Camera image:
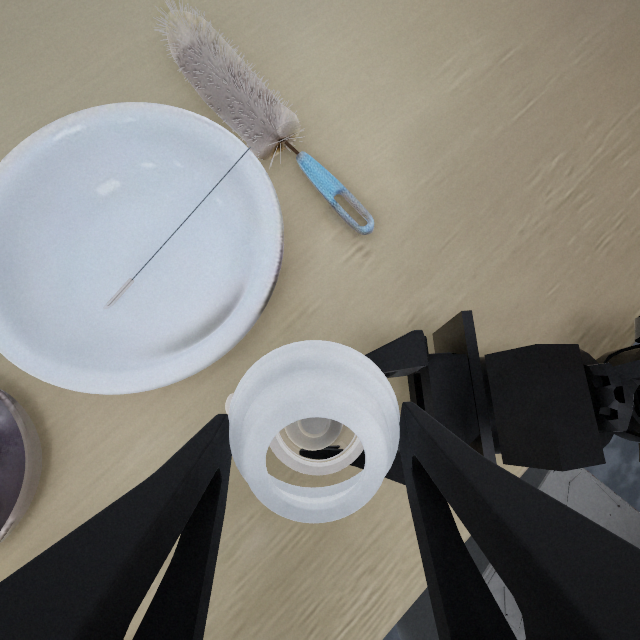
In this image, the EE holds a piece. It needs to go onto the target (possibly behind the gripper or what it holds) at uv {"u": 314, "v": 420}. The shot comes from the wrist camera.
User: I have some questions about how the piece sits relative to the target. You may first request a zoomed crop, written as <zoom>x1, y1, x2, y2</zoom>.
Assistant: <zoom>200, 340, 430, 570</zoom>
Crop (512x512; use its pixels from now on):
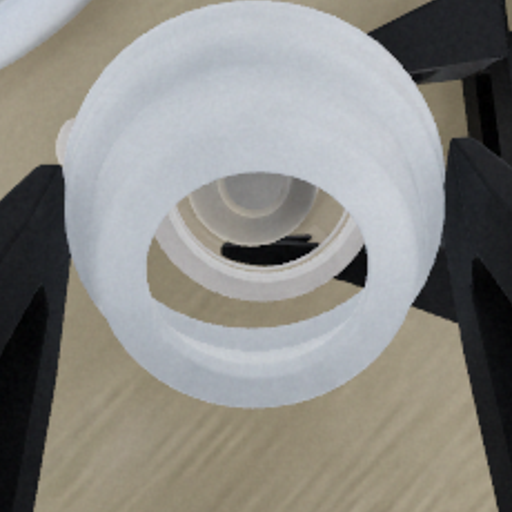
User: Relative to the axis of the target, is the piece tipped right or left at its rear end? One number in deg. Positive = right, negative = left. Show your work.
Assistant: Leading end at (254, 179)
20 mm back along its center line: (257, 259)
If it were straight, that would be at (257, 183)
The difference has a component of 0.7 px right
At about 8.68 px/mm, that's 0.7 / 8.68 = 0.1 mm
Its rear end leans asin(0.1 / 20) = 0° that way
=> 0
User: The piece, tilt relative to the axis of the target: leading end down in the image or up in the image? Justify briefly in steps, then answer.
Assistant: Leading end at (254, 179)
20 mm back along its center line: (257, 259)
If it were straight, that would be at (257, 183)
The difference has a component of 77.5 px down in the image
At about 9.08 px/mm, that's 77.5 / 9.08 = 8.5 mm
Its rear end leans asin(8.5 / 20) = 25° that way, so its leading end points up in the image
=> up
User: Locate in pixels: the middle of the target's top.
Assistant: (254, 179)
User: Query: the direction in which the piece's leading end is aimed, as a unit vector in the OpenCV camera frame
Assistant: [-0.03, -0.20, 0.98]
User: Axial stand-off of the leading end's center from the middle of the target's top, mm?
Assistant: Unclear from nearly end-on: about 17 to 32 mm. A side view would help.
